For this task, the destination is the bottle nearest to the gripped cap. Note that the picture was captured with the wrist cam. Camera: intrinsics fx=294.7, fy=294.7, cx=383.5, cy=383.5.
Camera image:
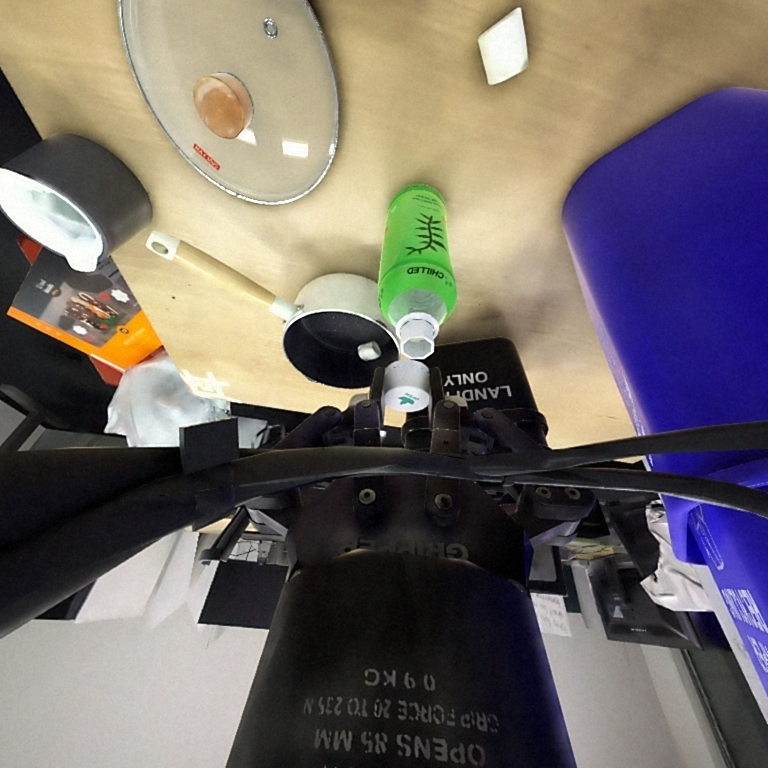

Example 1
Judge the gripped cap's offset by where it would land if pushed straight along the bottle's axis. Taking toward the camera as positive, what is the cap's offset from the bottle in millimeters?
2.8 mm
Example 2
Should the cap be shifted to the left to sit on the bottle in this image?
No
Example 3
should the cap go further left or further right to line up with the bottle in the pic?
further right
